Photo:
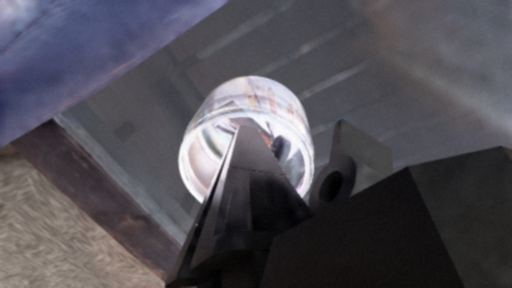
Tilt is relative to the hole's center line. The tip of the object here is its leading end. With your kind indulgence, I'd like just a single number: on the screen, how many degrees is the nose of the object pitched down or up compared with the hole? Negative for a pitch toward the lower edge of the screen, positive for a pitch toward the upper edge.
+6°
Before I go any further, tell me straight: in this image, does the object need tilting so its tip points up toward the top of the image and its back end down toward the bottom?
No
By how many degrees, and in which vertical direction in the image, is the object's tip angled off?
6° up
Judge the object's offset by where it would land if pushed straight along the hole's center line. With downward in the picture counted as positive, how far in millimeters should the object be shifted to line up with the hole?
+3.3 mm
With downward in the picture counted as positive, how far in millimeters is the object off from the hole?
-3.3 mm
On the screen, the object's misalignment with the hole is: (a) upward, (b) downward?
(a) upward
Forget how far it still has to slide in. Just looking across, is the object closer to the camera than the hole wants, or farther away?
farther away
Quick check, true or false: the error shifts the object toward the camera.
False
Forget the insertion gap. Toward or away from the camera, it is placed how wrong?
Too far away from the camera
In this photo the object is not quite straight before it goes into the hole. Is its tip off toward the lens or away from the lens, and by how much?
Away from the lens, 5°
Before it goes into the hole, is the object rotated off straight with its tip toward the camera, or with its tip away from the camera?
It's rotated with its tip away from the camera.
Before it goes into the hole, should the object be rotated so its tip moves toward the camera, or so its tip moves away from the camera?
It should be rotated so its tip moves toward the camera.
